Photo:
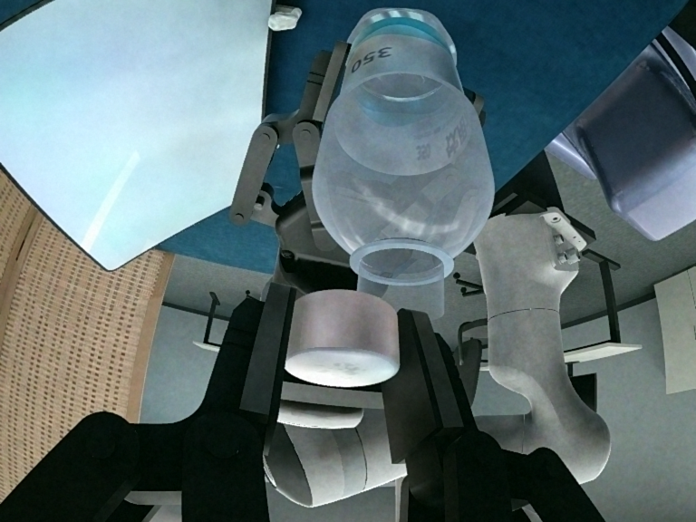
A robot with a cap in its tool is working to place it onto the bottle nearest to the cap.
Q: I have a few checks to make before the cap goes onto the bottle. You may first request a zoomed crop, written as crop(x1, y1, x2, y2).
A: crop(170, 120, 520, 470)
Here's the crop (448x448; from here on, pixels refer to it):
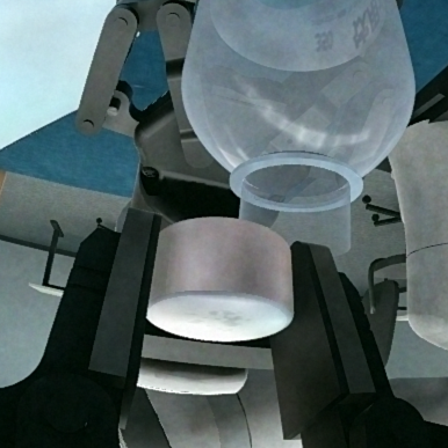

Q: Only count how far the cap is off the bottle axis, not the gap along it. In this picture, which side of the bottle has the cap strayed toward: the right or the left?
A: It has strayed toward the left.

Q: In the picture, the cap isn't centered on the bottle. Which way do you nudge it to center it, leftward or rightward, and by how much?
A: Rightward, 16 mm

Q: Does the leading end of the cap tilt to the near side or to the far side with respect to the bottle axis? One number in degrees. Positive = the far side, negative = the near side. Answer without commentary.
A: 15.7

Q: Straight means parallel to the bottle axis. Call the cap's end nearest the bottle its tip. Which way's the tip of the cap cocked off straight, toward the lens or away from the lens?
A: Away
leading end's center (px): x=220, y=255
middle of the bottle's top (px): x=296, y=189
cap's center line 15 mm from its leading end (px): x=217, y=321
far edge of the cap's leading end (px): x=224, y=284
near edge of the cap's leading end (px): x=215, y=216
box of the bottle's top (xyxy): [229, 157, 363, 212]
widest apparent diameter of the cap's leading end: 139 px
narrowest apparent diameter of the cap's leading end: 68 px
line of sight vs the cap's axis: 61.2°
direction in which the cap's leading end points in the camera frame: [0.04, -0.77, 0.64]
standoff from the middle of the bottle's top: 17 mm
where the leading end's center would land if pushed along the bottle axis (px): x=228, y=183
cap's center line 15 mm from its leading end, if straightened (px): x=212, y=324
